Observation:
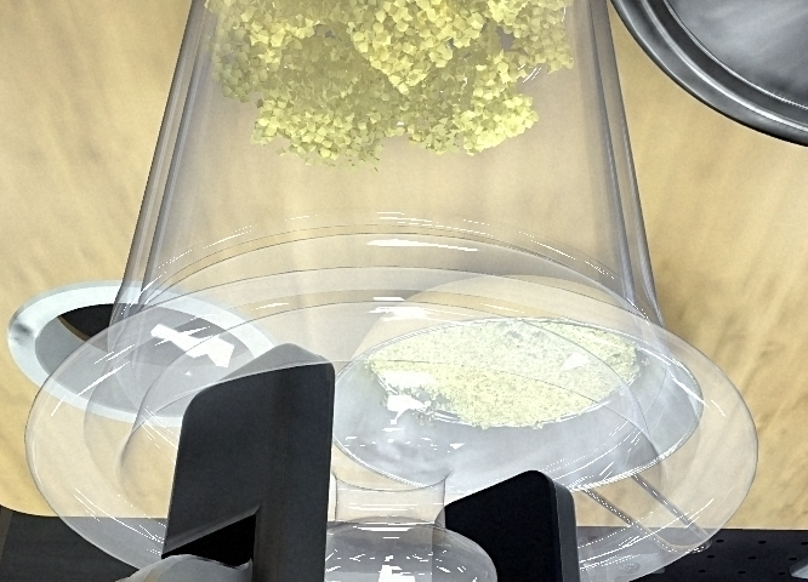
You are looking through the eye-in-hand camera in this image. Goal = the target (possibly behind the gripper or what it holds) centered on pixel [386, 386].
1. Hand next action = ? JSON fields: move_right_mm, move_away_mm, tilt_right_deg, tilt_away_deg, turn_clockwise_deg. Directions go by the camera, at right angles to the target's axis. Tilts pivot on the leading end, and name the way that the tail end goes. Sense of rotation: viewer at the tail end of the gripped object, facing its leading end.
{"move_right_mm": -0.8, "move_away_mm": 17.5, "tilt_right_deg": -1, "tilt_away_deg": 1, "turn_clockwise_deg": 0}
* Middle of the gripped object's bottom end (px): [391, 397]
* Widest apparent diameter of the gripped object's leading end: 558 px
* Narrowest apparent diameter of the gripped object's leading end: 284 px
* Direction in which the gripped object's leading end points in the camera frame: [0.01, -0.81, 0.58]
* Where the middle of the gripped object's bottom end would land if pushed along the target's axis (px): [393, 326]
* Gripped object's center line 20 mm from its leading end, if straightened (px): [386, 537]
